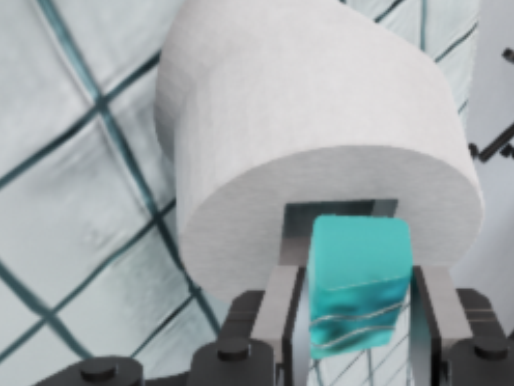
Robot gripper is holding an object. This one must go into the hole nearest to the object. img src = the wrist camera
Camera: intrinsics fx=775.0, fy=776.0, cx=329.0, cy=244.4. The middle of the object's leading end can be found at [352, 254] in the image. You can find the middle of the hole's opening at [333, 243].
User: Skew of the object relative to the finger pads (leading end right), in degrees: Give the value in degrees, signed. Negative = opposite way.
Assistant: -3
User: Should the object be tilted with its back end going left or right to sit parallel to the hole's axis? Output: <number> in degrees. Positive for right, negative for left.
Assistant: 5
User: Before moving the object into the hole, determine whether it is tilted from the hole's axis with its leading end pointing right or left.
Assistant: Right
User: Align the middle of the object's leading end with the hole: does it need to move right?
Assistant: No
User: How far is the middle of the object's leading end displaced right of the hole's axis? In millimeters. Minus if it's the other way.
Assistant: 3.7
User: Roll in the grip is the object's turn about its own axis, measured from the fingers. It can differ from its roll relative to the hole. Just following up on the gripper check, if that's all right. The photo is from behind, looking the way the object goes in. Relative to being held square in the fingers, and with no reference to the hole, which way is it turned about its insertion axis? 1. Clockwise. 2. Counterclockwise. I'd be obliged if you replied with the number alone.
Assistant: 1
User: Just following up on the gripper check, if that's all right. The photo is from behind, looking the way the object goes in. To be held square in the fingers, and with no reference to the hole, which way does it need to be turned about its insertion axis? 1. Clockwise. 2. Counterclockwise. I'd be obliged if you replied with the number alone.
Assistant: 2
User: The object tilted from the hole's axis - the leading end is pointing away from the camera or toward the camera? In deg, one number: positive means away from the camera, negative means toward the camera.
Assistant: 4
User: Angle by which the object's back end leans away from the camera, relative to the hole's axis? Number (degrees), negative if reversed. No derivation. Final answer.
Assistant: -4
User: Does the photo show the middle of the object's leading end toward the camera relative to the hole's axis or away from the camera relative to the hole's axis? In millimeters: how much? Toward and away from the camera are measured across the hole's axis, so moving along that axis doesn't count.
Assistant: Away, 2.9 mm
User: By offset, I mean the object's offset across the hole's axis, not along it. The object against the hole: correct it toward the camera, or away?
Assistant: toward the camera
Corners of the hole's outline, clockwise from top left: [285, 203], [399, 198], [374, 278], [276, 283]
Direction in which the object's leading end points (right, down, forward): [-0.04, -0.80, 0.60]
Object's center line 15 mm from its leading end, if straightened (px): [363, 313]
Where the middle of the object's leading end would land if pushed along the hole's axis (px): [351, 247]
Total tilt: 7°
